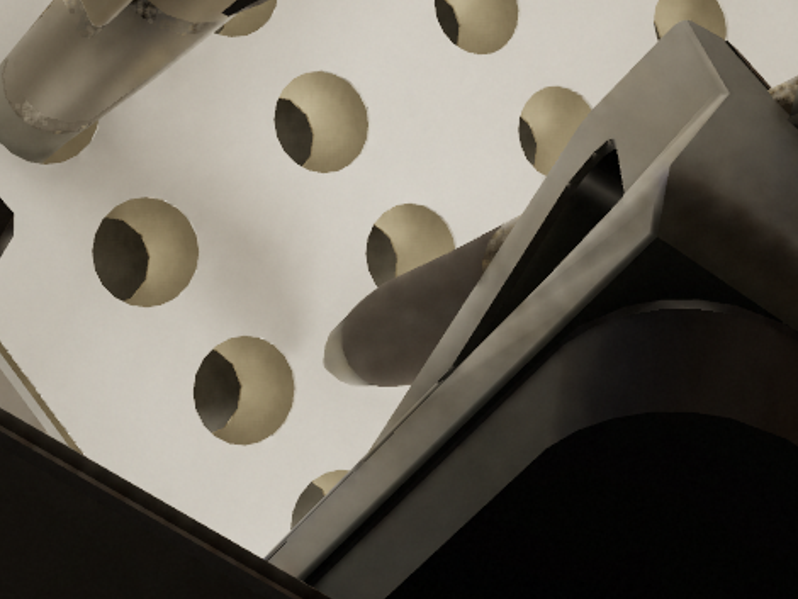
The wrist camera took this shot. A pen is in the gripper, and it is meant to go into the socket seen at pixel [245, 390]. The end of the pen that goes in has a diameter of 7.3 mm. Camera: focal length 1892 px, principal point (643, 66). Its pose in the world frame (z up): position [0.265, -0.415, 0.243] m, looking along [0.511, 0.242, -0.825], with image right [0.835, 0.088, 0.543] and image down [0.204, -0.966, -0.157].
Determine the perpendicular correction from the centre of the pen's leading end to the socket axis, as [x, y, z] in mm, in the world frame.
[-6.1, -3.6, 0.0]

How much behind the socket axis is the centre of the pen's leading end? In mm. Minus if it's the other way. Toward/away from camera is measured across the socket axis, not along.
6.6

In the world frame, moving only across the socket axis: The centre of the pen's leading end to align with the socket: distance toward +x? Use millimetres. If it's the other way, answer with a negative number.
-6.1

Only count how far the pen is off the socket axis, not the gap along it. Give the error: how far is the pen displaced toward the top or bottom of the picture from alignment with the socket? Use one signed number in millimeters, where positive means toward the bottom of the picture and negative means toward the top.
-2.5 mm

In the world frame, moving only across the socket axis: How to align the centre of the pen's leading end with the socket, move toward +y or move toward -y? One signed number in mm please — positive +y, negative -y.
-3.6

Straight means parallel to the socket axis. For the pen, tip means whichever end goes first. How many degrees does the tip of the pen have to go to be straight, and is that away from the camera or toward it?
3°, toward the camera

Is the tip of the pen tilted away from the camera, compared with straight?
Yes
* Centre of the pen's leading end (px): (333, 362)
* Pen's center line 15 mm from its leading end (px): (385, 340)
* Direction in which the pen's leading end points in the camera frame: [-0.49, 0.28, 0.83]

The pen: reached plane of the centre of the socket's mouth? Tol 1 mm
No
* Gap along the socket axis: 8.8 mm
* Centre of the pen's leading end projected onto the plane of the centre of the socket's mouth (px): (301, 364)
